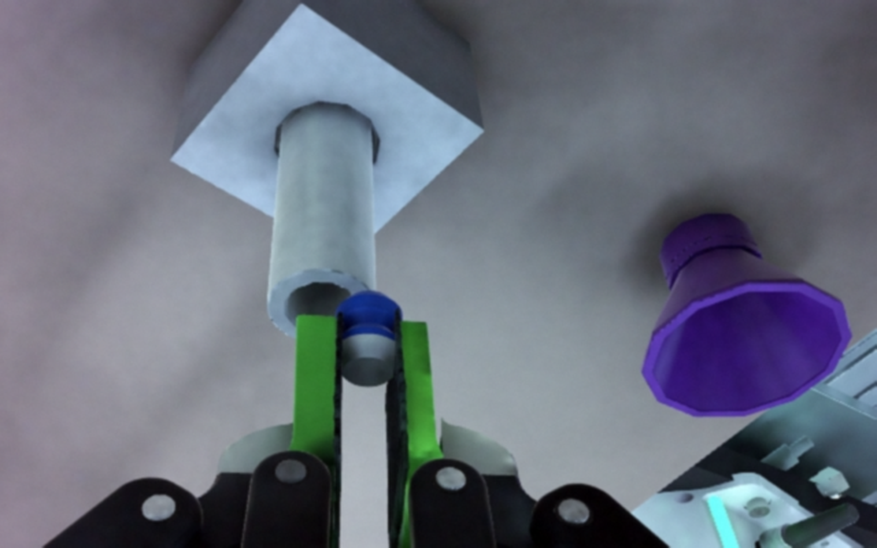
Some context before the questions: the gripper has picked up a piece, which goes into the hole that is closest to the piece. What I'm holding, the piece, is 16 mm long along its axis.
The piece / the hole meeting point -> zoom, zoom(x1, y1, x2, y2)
zoom(250, 130, 560, 440)
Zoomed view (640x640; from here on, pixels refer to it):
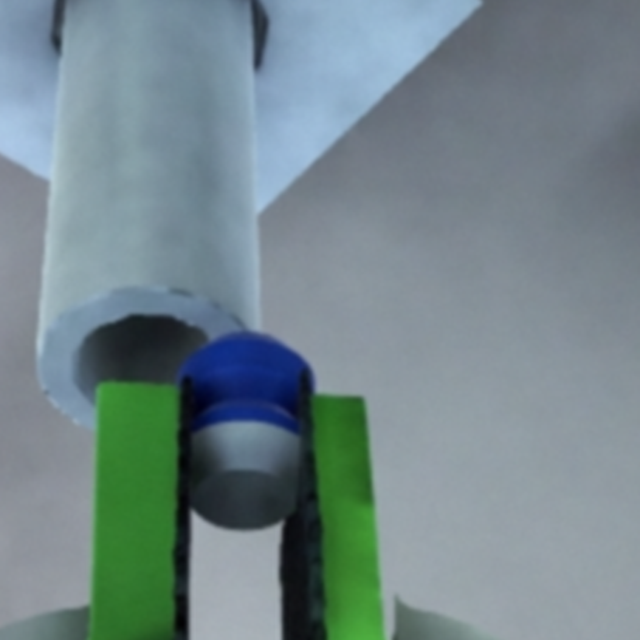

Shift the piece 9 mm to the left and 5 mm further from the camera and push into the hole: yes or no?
No. Swing the piece's rear end 4° nearer to the camera, pivoting on its leading end. Then make that move, and push it straight in.

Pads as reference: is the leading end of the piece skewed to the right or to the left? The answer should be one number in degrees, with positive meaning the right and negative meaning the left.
0

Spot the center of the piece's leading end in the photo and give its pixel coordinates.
(246, 363)

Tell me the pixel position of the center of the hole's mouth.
(149, 369)

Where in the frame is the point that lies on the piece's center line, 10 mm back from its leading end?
(244, 447)

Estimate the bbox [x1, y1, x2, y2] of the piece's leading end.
[185, 323, 307, 401]

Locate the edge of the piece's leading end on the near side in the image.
(247, 323)

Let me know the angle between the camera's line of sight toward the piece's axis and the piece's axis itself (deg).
50

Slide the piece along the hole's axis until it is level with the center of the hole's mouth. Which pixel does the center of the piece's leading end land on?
(246, 330)

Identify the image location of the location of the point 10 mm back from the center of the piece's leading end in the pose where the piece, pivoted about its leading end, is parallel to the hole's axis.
(248, 442)
